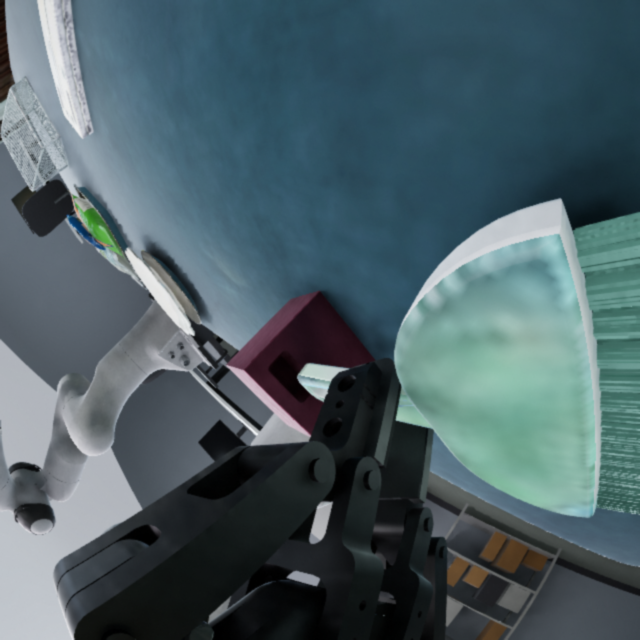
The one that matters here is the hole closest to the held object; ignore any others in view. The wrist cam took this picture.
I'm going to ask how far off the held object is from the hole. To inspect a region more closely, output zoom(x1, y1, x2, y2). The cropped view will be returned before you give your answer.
zoom(200, 200, 460, 460)
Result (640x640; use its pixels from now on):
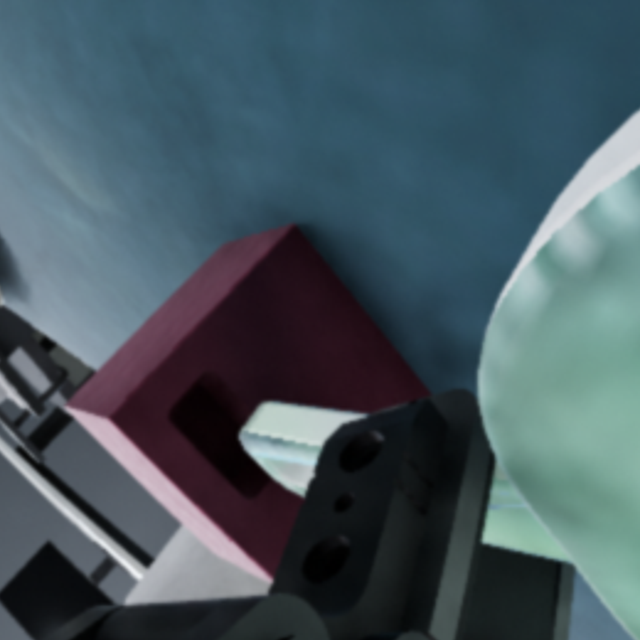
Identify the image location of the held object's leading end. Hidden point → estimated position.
(268, 447)
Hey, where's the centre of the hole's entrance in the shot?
(230, 436)
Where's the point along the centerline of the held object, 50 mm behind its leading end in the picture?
(452, 484)
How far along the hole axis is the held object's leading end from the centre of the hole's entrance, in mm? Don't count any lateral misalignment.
5.2 mm
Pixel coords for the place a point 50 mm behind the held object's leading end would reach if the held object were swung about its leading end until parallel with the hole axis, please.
(425, 480)
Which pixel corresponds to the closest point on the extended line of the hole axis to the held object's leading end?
(241, 438)
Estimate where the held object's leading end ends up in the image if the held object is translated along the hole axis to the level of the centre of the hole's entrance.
(257, 445)
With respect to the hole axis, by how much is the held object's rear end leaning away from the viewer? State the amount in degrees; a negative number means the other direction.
7
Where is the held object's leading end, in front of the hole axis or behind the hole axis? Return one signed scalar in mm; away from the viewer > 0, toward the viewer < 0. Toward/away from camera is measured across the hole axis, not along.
6.5
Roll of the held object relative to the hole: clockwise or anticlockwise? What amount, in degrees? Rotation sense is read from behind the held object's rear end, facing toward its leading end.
Anticlockwise, 3°
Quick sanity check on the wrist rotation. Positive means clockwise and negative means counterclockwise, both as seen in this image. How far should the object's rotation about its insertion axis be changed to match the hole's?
3°
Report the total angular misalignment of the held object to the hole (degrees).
7°
